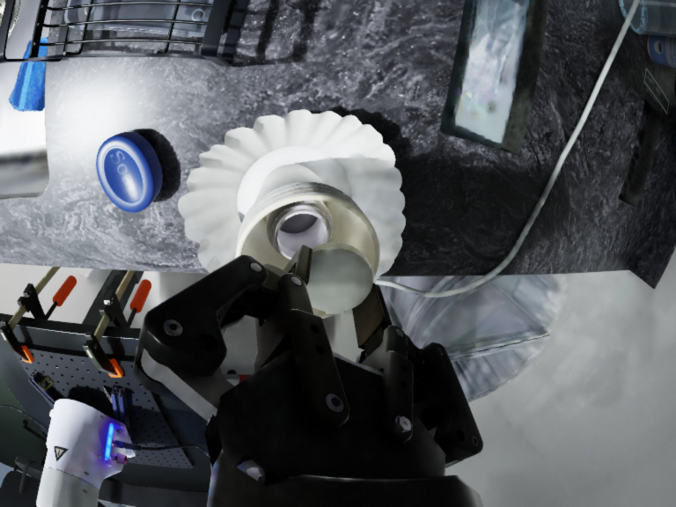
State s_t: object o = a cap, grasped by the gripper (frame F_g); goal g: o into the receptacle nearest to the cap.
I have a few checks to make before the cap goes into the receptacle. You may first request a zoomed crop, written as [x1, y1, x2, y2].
[160, 110, 470, 420]
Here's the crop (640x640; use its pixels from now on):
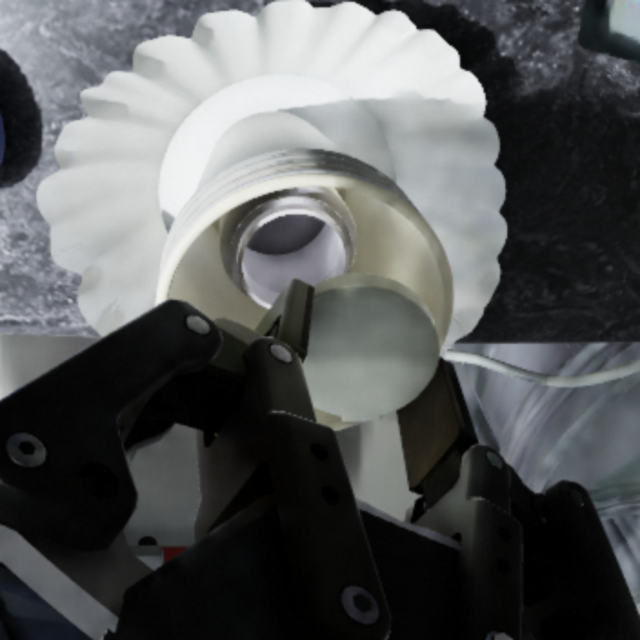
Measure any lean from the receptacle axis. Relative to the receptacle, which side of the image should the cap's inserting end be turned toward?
Left
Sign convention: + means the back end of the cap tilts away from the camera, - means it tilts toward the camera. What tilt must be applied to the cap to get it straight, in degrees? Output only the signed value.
+3.5
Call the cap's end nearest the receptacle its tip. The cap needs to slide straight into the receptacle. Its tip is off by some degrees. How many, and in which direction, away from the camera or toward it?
3.5 degrees, away from the camera.
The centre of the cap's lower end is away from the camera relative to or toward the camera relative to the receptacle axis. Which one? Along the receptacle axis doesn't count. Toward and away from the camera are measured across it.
Away
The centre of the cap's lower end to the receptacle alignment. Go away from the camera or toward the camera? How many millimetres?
Toward, 7 mm
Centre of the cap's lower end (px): (358,341)
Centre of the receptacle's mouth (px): (308,321)
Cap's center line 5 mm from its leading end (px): (358,352)
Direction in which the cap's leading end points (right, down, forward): [-0.02, -0.50, 0.87]
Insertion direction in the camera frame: [-0.22, -0.50, 0.84]
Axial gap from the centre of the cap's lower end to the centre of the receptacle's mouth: 7 mm
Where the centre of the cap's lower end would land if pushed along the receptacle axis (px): (353,328)
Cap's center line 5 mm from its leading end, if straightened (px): (362,352)
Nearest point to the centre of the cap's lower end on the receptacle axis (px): (312,334)
